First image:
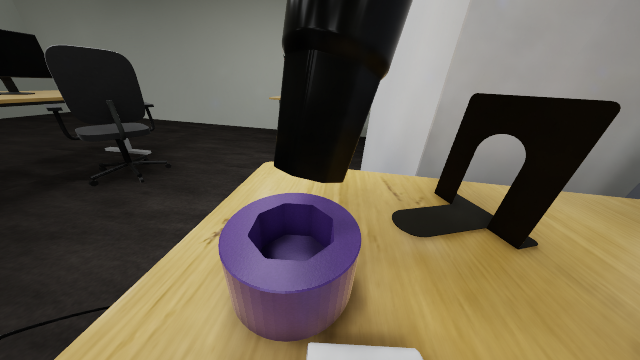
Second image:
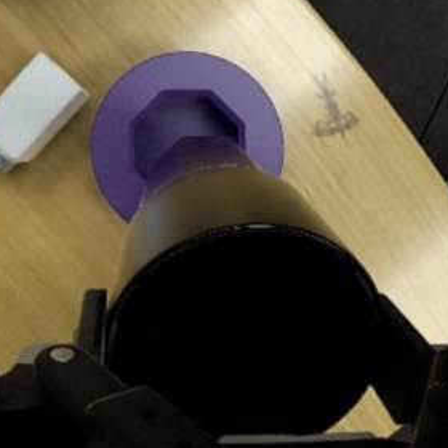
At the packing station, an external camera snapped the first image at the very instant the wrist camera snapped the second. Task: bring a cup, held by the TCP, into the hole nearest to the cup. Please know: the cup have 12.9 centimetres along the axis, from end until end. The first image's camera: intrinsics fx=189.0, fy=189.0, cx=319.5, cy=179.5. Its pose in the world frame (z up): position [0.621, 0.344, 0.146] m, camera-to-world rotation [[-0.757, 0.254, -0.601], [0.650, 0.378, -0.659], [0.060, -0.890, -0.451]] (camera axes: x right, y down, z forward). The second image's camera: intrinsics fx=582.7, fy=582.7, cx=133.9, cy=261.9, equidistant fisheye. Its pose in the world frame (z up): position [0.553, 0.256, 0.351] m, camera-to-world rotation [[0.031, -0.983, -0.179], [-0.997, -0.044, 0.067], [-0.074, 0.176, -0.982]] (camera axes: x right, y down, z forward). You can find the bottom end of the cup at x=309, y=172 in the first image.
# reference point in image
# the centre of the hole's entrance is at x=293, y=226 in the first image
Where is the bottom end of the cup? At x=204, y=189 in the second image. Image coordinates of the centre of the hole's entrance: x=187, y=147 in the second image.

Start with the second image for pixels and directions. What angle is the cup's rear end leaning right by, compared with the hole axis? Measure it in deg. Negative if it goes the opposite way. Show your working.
Bottom at x=204, y=189
50 mm back along its center line: x=216, y=234
If it were straight, that would be at x=210, y=196
The difference has a component of 6.8 px right
At about 2.68 px/mm, that's 6.8 / 2.68 = 2.5 mm
Its rear end leans asin(2.5 / 50) = 3° that way, so its bottom points left
=> 3
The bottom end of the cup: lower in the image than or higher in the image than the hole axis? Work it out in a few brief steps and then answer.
Bottom at x=204, y=189, hole at x=187, y=147
Gap along the axis ≈ 36.8 mm
Pushed straight in, it lands at x=201, y=185
Its miss has a component of 38.0 px toward the bottom of the picture
Scale that way ≈ 1.94 px/mm
Offset = 38.0 / 1.94 = 19.6 mm
=> Lower
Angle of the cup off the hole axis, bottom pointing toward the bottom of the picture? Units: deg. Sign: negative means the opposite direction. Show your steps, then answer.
Bottom at x=204, y=189
50 mm back along its center line: x=216, y=234
If it were straight, that would be at x=210, y=196
The difference has a component of 38.5 px toward the bottom of the picture
At about 2.68 px/mm, that's 38.5 / 2.68 = 14.4 mm
Its rear end leans asin(14.4 / 50) = 17° that way, so its bottom points toward the top of the picture
=> -17
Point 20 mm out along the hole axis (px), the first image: x=293, y=204
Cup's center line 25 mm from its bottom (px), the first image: x=317, y=139
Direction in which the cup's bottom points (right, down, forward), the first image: [-0.23, 0.95, 0.22]
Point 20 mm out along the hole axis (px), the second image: x=188, y=146
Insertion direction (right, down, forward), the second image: [0.07, -0.18, 0.98]
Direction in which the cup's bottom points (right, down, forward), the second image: [0.02, -0.45, 0.89]
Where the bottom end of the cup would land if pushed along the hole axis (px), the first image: x=307, y=212
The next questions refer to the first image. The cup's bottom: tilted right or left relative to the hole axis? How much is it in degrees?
Left, 11°
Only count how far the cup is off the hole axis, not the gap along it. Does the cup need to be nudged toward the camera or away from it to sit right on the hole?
Toward it
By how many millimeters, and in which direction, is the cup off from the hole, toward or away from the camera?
17.7 mm away from the camera
